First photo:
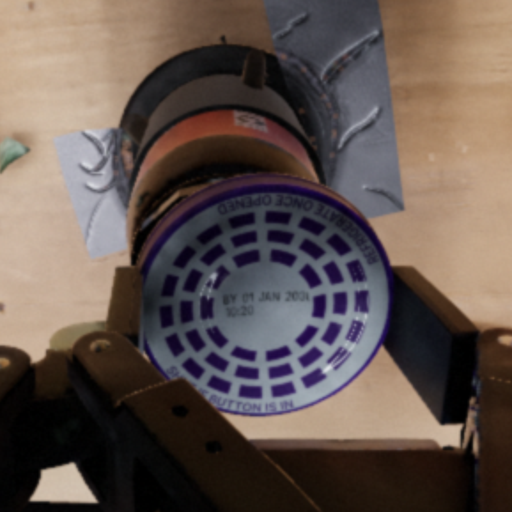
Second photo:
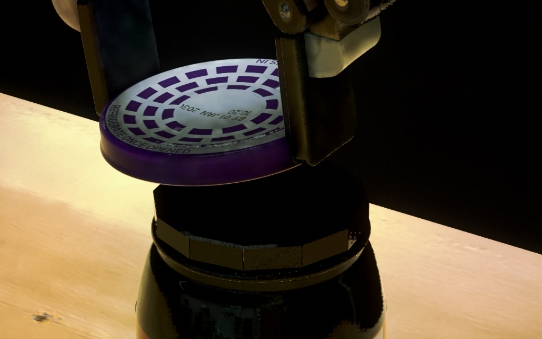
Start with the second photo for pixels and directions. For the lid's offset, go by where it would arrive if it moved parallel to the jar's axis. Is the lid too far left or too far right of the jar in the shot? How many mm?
Left, 10 mm

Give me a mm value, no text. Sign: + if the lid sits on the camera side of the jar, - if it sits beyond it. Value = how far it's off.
1

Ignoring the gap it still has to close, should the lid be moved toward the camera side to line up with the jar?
No

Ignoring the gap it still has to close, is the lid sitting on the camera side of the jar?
Yes

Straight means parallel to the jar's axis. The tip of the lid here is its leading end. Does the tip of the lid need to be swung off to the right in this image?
No.

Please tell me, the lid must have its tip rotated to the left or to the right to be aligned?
To the left.

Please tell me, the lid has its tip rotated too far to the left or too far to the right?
Too far to the right.

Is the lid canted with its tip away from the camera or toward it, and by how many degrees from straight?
Tip toward the camera, 1.6°
